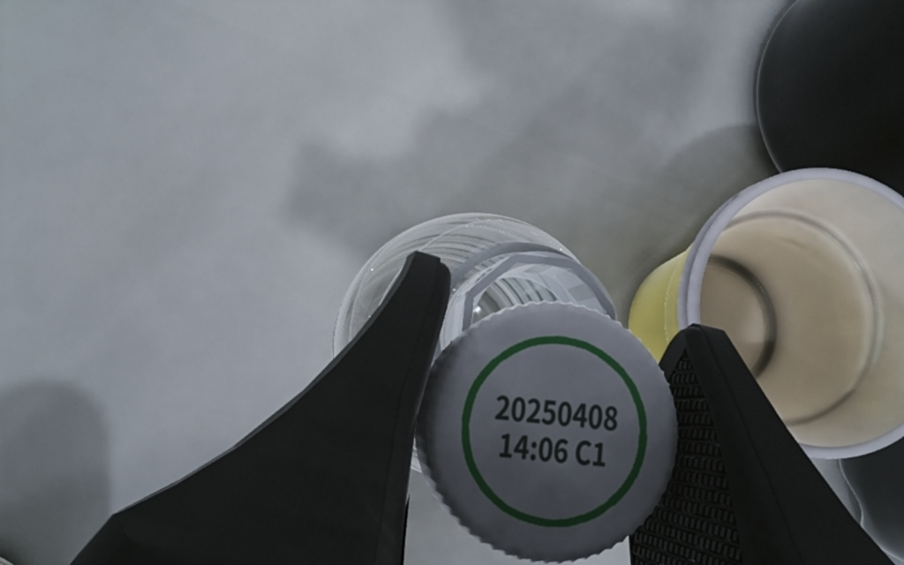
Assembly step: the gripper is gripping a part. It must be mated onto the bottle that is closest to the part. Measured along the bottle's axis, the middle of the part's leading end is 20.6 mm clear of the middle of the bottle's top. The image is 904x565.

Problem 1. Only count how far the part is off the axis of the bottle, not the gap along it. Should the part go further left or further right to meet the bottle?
right

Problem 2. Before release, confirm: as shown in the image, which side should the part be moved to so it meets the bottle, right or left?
Right

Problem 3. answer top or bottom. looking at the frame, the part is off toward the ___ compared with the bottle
bottom

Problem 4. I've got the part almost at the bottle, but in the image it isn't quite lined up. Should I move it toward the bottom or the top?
top

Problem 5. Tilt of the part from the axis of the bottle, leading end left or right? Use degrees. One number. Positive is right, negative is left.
1.4

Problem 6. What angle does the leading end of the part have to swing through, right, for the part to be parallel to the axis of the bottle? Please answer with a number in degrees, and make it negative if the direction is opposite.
-1.4

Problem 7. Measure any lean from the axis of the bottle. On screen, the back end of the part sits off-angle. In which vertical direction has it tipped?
Up

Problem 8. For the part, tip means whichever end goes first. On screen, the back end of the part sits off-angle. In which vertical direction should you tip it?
Down

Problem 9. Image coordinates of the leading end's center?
(532, 427)

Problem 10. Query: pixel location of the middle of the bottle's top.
(539, 332)

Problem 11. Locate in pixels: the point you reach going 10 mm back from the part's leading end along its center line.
(547, 429)

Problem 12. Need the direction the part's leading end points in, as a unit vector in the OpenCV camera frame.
[-0.11, 0.12, 0.99]

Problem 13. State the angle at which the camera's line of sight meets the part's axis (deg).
10.8°

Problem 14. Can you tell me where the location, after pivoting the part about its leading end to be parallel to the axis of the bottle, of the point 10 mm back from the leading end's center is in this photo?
(549, 432)

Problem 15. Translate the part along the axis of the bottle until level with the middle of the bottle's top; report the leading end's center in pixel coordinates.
(503, 420)

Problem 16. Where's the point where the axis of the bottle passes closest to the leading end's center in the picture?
(573, 326)
